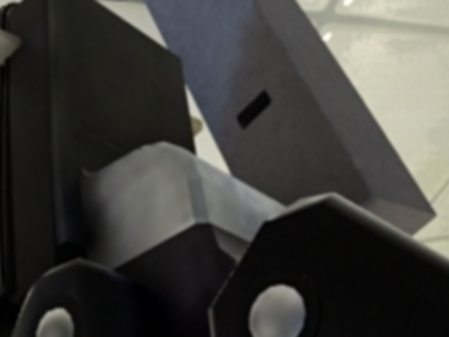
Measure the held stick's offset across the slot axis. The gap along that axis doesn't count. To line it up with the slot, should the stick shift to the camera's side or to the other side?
the other side
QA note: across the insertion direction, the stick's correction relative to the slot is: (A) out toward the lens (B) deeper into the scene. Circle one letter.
B
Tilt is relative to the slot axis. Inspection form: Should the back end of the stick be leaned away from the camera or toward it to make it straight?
The back end should be leaned 5° away from the camera.
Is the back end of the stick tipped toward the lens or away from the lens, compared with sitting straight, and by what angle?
Toward the lens, 5°
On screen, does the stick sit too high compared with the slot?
No
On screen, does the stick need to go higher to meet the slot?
Yes
